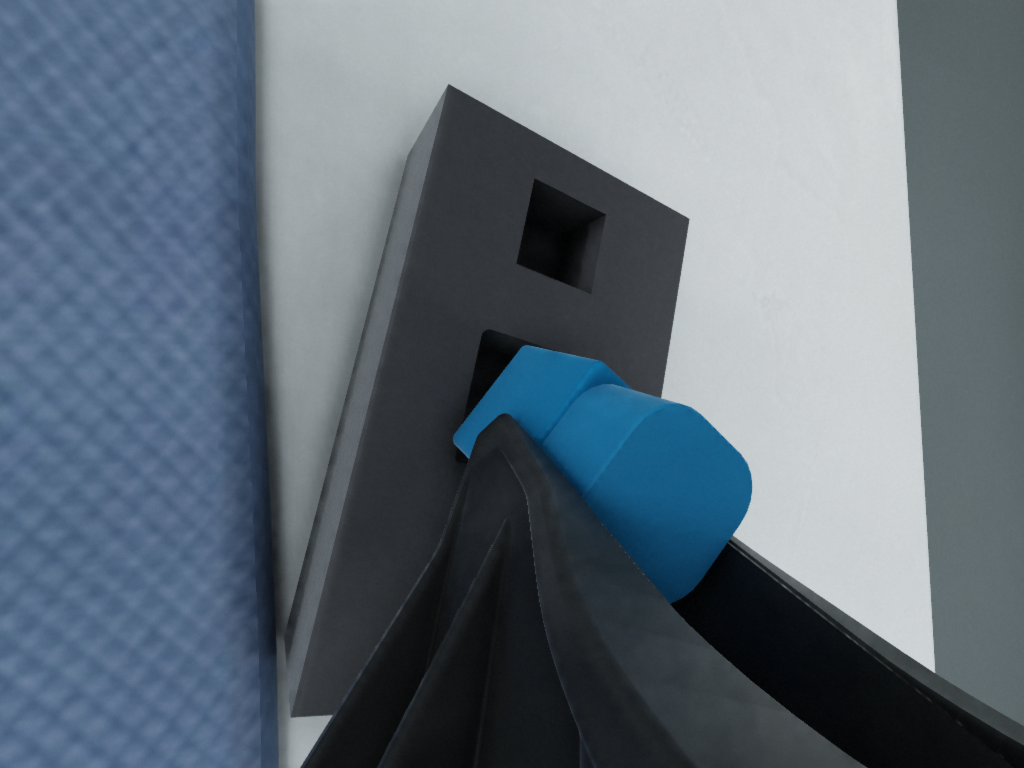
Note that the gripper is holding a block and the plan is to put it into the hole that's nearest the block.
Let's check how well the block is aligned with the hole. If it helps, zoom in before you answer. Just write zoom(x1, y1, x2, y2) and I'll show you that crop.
zoom(350, 190, 790, 630)
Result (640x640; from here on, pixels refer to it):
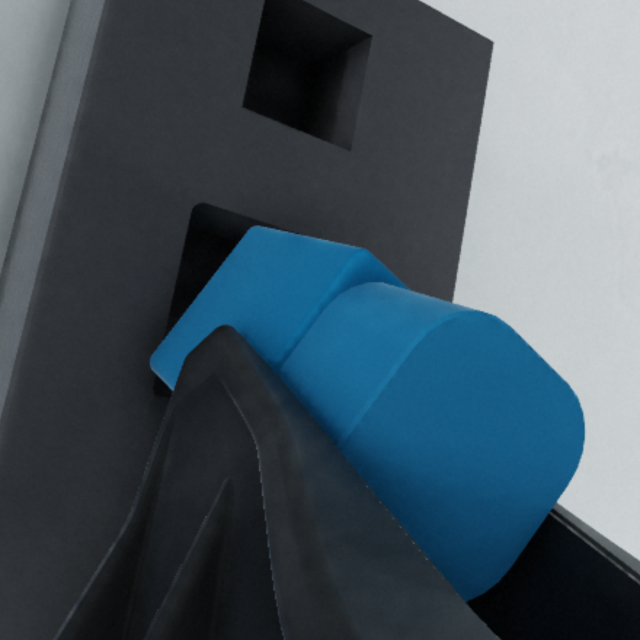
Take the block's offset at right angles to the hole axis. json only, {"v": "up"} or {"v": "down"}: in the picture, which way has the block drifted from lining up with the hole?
{"v": "down"}
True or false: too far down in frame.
True
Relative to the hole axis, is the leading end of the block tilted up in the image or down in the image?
Up
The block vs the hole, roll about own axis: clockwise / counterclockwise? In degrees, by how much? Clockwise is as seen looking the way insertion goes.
Clockwise, 23 deg
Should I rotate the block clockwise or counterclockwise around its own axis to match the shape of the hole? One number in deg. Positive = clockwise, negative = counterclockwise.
-23
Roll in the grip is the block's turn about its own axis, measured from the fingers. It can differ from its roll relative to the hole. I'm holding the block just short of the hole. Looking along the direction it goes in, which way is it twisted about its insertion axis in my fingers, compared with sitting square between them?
Clockwise
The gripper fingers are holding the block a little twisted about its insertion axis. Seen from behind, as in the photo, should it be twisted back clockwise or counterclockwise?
Counterclockwise
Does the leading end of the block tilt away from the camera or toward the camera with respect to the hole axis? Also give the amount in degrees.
Away, 6 deg
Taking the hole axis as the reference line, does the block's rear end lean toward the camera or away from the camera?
Toward
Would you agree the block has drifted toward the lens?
Yes
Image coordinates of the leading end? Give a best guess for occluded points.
(264, 343)
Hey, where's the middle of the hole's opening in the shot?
(260, 320)
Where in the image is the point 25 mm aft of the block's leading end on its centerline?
(326, 379)
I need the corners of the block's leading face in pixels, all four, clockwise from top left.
(255, 220), (372, 324), (273, 458), (144, 364)
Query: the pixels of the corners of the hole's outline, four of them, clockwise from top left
(194, 199), (354, 252), (322, 431), (150, 399)
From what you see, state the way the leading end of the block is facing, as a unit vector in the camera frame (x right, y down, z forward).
[-0.34, -0.14, 0.93]
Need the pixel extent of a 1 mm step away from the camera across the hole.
4.5
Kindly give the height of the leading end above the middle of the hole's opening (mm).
5.7 mm
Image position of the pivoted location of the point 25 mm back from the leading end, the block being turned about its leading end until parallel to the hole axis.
(344, 349)
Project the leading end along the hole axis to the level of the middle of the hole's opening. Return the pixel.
(250, 342)
